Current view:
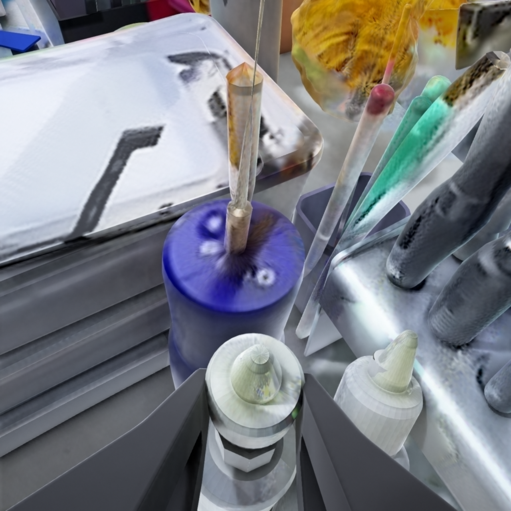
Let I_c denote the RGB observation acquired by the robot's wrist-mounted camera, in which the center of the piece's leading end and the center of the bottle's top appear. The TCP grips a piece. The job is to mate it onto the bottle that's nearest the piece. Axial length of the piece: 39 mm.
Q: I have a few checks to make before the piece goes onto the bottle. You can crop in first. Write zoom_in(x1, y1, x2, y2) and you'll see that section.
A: zoom_in(160, 290, 360, 490)
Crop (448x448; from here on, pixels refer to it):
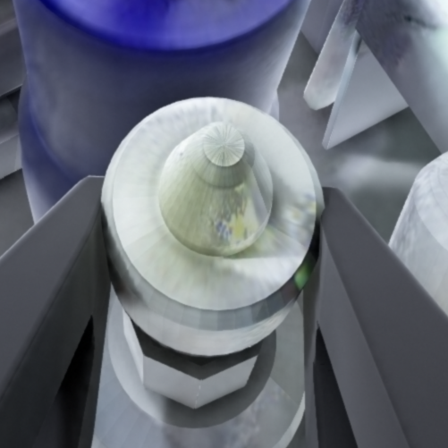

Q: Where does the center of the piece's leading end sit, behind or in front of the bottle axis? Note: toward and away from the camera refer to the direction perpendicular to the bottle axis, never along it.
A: behind

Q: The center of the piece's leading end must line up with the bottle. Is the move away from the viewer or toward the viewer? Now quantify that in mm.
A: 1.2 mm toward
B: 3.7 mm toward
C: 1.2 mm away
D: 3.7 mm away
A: B

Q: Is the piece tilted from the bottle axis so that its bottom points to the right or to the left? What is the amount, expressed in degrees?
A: right, 1°

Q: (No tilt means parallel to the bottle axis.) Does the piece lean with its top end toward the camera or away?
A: toward

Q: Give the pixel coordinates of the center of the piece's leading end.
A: [204, 252]

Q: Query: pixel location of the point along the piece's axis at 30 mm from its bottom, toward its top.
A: [211, 172]

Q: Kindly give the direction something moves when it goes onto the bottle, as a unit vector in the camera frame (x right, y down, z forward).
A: [-0.06, 0.56, 0.82]

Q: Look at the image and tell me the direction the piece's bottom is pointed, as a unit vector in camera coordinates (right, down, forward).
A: [-0.03, 0.51, 0.86]

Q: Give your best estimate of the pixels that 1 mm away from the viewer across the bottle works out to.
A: 8.8

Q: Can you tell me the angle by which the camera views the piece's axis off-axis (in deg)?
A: 13°

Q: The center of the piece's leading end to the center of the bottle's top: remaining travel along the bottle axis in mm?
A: Unclear from nearly end-on: probably 0 to 7 mm. A side view would settle it.

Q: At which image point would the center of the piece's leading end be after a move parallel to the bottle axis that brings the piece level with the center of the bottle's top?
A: [202, 263]
